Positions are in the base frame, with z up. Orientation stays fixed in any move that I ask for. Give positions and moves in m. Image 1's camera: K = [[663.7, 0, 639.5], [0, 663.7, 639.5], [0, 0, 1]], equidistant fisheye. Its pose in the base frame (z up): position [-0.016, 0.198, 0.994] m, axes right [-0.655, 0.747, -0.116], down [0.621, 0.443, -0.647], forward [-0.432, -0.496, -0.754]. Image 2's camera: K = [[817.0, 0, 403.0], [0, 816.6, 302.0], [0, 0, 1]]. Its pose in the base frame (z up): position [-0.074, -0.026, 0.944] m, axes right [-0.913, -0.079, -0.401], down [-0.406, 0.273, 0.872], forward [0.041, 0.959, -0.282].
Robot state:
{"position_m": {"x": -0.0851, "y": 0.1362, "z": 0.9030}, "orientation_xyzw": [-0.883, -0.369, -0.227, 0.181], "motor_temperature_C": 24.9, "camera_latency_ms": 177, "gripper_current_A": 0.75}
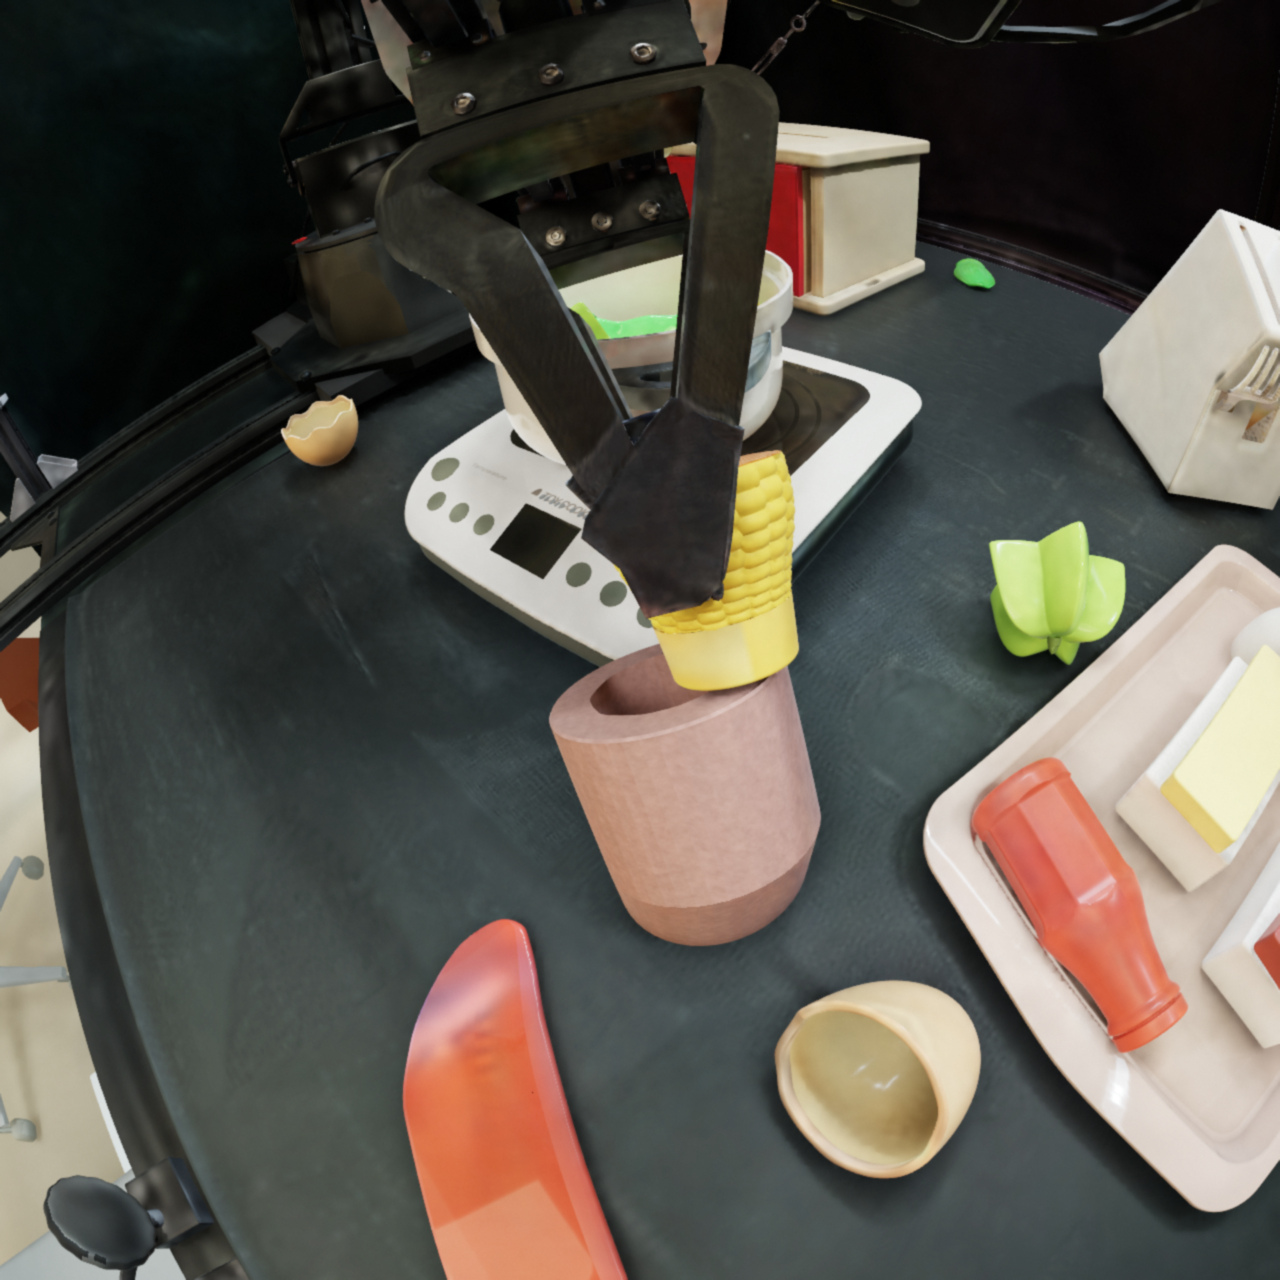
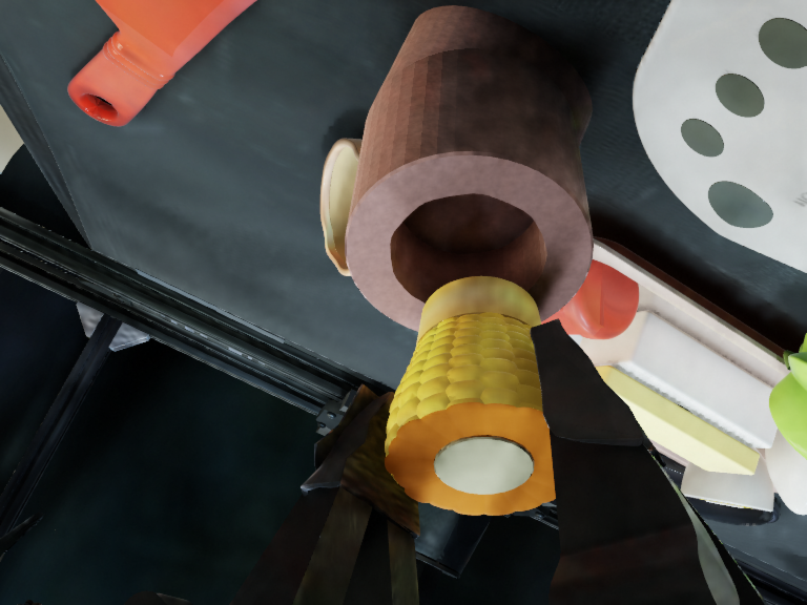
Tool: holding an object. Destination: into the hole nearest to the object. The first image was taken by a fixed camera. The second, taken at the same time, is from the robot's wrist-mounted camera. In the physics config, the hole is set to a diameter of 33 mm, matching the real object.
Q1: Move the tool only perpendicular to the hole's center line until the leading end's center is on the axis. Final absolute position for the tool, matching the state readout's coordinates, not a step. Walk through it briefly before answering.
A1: Now at {"x": -0.0851, "y": 0.1362, "z": 0.9030}
Move by {"x": 0.0077, "y": -0.0139, "z": -0.0057}
x: -0.0851 + 0.0077 = -0.0774
y: 0.1362 - 0.0139 = 0.1223
z: 0.9030 - 0.0057 = 0.8973
Answer: {"x": -0.0774, "y": 0.1223, "z": 0.8973}
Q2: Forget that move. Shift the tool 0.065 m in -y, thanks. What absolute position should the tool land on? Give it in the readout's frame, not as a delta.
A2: {"x": -0.0851, "y": 0.0712, "z": 0.9030}
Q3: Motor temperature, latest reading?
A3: 24.9 C
